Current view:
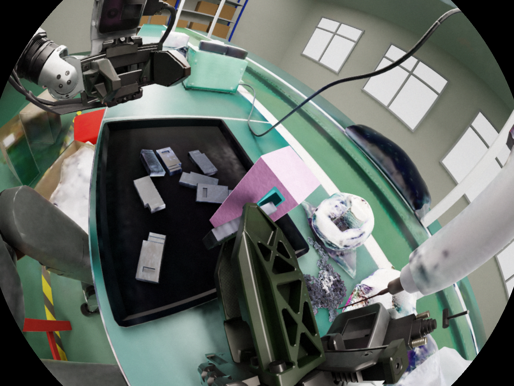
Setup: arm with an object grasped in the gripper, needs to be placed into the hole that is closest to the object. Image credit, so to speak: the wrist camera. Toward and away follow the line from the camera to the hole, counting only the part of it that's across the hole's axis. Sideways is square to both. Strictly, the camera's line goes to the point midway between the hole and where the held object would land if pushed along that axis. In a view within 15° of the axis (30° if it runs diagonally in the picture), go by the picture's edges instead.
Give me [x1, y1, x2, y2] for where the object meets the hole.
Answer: [200, 170, 320, 290]
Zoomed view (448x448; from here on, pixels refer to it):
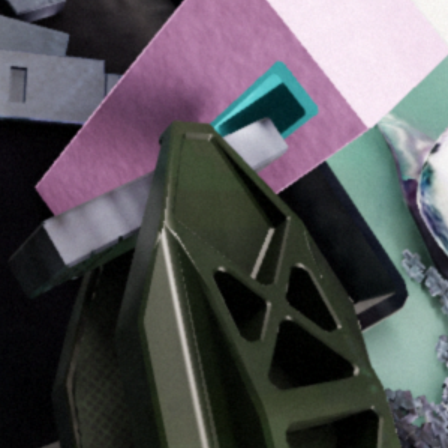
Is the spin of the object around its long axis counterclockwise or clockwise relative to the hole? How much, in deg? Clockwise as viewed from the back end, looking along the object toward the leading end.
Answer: 0 deg
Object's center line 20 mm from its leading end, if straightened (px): (163, 220)
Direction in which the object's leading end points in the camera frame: [0.68, -0.27, 0.69]
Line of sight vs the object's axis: 47 deg
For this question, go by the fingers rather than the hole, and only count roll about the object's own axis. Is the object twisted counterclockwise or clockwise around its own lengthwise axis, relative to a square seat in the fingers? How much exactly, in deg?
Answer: 5 deg clockwise
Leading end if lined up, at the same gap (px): (237, 136)
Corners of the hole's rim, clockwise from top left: (208, 132), (275, 71), (307, 113), (236, 169)
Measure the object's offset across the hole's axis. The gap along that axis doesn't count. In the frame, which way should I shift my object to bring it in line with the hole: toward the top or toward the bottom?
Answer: top
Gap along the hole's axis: 4.9 mm
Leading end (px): (245, 159)
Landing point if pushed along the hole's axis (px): (262, 146)
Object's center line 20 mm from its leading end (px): (154, 206)
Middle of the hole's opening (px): (254, 123)
